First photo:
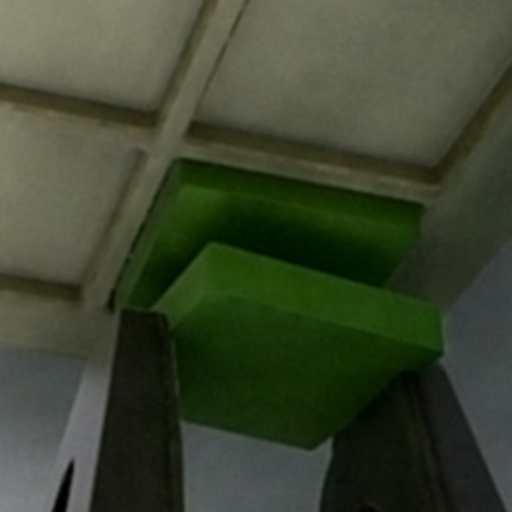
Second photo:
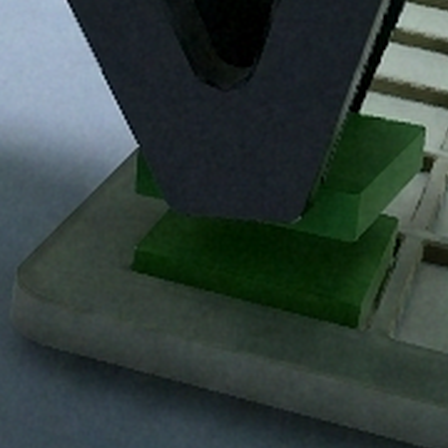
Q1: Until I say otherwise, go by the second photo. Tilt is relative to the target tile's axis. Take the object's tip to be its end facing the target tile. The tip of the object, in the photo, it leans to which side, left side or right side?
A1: right

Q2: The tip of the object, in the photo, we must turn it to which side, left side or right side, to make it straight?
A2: left

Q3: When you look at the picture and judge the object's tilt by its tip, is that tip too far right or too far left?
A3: The tip is too far right.

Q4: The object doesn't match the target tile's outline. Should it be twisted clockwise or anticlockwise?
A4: anticlockwise

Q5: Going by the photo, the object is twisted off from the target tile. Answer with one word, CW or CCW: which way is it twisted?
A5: CW
